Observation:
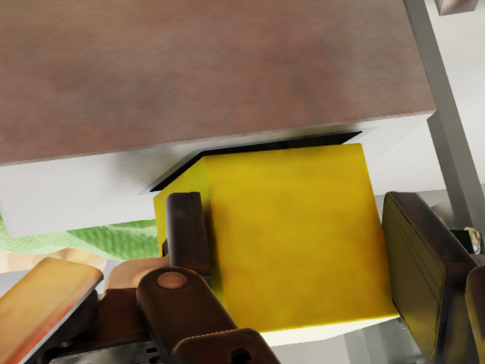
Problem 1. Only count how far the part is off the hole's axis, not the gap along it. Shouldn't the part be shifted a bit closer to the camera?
No
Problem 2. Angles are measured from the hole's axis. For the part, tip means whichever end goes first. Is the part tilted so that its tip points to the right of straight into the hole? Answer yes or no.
yes
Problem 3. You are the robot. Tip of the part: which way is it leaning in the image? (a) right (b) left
a
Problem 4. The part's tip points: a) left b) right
b
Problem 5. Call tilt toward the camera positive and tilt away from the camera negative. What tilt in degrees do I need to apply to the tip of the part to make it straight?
+4°
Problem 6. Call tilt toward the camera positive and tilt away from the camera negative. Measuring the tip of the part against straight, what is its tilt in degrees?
-4°
